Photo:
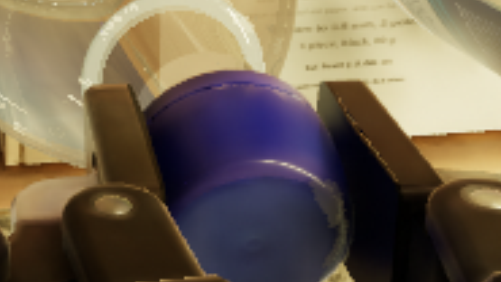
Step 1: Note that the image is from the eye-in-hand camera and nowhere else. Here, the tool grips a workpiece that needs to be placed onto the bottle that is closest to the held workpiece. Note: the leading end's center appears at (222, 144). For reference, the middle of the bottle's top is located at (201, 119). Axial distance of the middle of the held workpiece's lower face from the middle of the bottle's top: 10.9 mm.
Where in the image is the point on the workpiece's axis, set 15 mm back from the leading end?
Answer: (243, 211)
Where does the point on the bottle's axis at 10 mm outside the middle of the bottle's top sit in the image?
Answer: (219, 143)
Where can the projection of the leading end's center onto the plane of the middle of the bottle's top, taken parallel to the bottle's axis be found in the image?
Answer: (202, 117)
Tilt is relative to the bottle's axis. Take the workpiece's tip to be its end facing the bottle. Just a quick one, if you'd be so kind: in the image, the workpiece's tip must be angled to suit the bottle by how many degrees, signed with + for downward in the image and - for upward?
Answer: +15°
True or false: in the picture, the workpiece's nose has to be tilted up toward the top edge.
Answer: False
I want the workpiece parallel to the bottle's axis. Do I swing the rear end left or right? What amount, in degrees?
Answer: 4 degrees right
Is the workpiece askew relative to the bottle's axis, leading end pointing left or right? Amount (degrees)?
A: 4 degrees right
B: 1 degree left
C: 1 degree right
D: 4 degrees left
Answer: A
